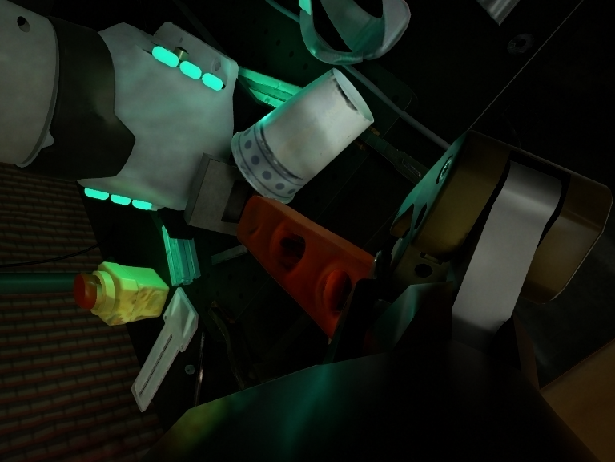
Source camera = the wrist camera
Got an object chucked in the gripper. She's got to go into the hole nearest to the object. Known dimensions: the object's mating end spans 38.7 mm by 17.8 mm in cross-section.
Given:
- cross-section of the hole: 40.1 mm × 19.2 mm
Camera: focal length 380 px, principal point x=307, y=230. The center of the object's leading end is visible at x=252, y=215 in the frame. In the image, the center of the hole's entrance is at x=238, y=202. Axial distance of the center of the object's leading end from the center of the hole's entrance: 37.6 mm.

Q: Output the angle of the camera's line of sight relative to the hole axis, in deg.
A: 23°
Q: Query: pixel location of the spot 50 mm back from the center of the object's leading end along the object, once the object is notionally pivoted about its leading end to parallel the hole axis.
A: x=275, y=239
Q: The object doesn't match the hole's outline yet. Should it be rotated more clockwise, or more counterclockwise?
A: It should be rotated more counterclockwise.
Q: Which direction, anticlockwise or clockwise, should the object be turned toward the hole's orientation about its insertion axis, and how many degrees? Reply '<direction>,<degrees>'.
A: anticlockwise,2
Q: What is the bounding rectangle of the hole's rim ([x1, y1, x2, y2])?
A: [221, 180, 255, 223]
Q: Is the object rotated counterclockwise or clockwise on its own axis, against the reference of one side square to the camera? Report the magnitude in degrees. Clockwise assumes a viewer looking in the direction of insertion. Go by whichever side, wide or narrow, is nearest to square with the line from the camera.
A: Counterclockwise, 20°
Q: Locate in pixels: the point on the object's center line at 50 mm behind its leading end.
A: x=280, y=238
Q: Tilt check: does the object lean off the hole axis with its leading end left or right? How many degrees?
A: Left, 4°
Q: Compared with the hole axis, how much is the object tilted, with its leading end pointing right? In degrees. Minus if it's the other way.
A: -4
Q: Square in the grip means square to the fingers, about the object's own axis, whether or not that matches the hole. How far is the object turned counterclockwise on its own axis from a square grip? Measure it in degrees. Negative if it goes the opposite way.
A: 0
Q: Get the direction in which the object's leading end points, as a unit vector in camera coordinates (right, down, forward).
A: [-0.49, -0.33, 0.80]
